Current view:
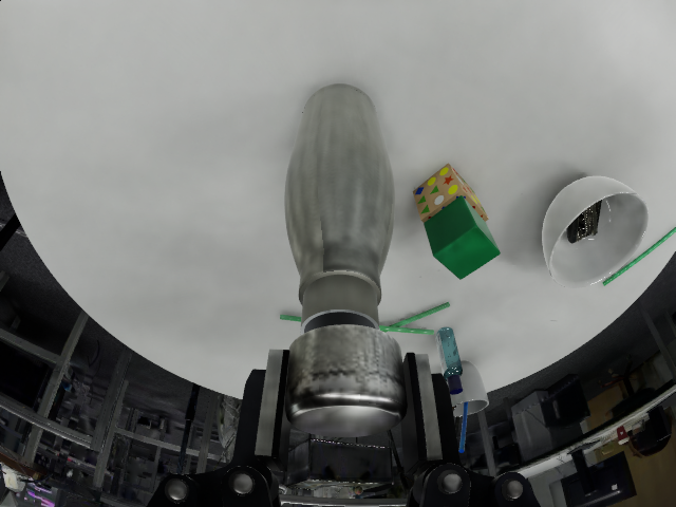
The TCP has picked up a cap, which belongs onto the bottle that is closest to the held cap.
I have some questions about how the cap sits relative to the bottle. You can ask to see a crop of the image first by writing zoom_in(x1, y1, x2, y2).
zoom_in(240, 220, 490, 470)
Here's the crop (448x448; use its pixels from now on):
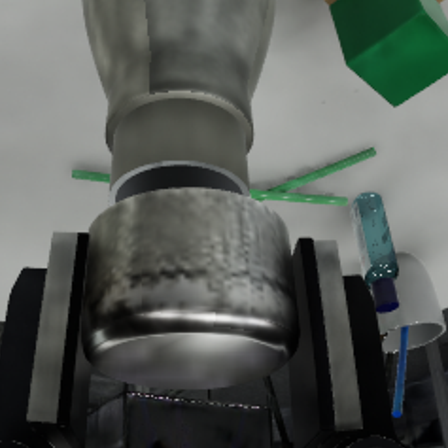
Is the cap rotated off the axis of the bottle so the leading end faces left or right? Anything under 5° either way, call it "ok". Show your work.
Leading end at x=187, y=238
20 mm back along its center line: x=188, y=332
If it were straight, that would be at x=189, y=333
The difference has a component of 0.6 px left
At about 5.61 px/mm, that's 0.6 / 5.61 = 0.1 mm
Its tail end leans asin(0.1 / 20) = 0° that way
Answer: ok
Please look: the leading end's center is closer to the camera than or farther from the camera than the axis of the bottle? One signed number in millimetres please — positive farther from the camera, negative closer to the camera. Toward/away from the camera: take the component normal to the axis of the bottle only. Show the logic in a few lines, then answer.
Leading end at x=187, y=238, bottle at x=179, y=203
Gap along the axis ≈ 15.5 mm
Pushed straight on, it lands at x=187, y=175
Its miss has a component of 28.0 px closer to the camera
Scale that way ≈ 2.59 px/mm
Offset = 28.0 / 2.59 = 10.8 mm
Answer: -10.8
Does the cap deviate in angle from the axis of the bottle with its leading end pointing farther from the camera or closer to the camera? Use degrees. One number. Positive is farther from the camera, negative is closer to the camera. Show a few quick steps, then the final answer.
Leading end at x=187, y=238
20 mm back along its center line: x=188, y=332
If it were straight, that would be at x=189, y=333
The difference has a component of 0.3 px closer to the camera
At about 1.97 px/mm, that's 0.3 / 1.97 = 0.2 mm
Its tail end leans asin(0.2 / 20) = 1° that way, so its leading end points farther from the camera
Answer: +1
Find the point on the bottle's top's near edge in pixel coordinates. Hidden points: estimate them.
x=178, y=160
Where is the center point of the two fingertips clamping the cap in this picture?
x=188, y=256
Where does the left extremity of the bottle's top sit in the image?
x=108, y=203
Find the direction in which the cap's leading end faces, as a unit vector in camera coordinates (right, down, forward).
[0.00, -0.68, 0.73]
